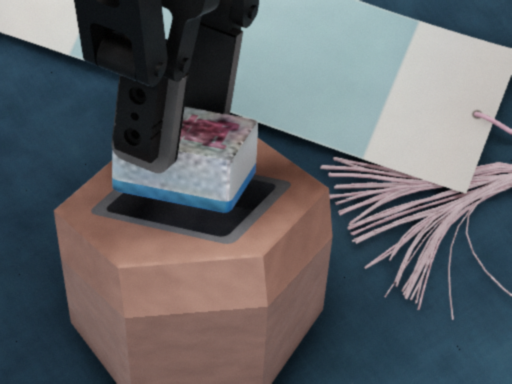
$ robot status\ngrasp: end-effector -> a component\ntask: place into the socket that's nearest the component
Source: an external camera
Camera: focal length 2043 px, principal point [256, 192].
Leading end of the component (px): [184, 182]
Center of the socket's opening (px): [191, 197]
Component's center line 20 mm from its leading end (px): [185, 131]
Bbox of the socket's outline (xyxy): [102, 160, 279, 237]
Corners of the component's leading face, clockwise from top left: [141, 150], [257, 172], [229, 215], [109, 192]
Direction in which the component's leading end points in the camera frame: [-0.04, 0.87, 0.50]
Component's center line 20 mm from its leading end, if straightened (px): [178, 131]
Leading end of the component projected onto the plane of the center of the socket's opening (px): [185, 192]

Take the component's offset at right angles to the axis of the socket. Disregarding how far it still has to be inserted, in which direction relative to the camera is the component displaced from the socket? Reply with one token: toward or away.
away

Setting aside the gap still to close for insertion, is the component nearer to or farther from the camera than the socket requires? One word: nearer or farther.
farther

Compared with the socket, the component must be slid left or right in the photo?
Right

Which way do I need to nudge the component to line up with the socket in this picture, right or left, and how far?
Right, 1.7 mm

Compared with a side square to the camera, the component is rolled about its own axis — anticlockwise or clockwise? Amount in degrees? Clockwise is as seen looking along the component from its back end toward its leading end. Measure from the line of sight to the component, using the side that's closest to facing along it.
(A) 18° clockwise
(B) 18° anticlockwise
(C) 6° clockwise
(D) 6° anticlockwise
A

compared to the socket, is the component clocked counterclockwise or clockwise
counterclockwise

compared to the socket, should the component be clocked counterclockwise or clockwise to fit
clockwise

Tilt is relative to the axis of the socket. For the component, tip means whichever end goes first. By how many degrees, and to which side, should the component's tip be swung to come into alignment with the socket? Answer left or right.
7 degrees, right

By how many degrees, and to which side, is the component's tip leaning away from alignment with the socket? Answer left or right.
7 degrees, left

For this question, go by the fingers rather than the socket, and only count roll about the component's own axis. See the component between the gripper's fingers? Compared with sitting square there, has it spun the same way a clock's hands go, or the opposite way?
It has spun the opposite way to a clock's hands, by 10°.

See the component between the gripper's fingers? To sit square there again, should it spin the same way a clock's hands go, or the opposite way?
It should spin the same way as a clock's hands, by 10°.
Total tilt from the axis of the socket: 7°
